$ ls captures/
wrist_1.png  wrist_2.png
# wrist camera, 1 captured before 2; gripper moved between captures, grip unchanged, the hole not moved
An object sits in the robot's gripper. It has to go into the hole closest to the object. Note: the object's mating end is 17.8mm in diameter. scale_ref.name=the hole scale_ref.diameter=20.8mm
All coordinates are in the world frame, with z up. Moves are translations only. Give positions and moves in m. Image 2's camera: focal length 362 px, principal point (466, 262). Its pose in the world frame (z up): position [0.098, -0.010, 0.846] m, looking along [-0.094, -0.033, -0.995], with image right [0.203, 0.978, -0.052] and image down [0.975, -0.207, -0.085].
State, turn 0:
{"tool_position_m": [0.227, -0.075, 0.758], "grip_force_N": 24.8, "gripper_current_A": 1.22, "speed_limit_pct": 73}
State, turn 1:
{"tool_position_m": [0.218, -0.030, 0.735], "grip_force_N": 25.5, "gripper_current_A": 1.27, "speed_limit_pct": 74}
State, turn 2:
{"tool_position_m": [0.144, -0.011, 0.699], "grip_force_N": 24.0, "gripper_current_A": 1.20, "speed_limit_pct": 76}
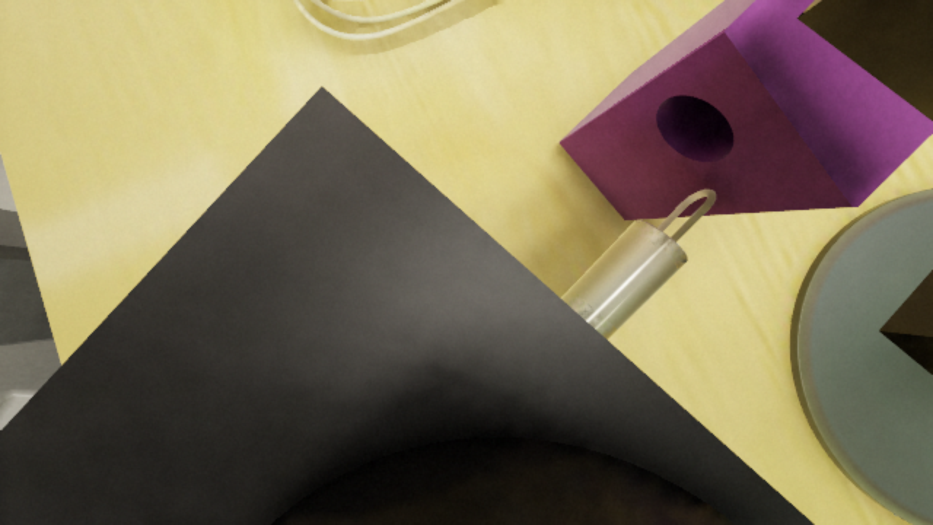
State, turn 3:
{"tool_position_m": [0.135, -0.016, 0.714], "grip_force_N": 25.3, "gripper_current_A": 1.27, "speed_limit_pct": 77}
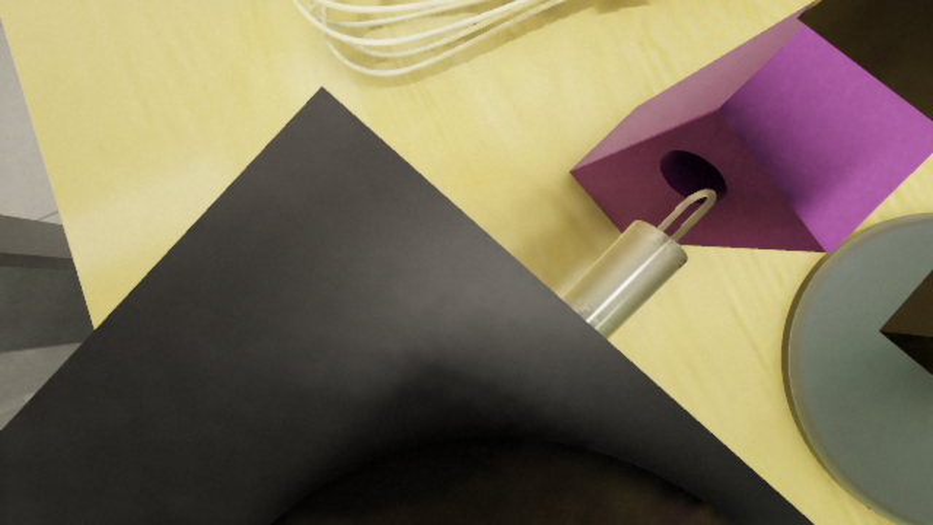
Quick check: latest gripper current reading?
1.27 A

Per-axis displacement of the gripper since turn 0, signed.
[-0.092, 0.059, -0.044]

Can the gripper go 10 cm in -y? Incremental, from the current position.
[0.000, -0.100, 0.000]
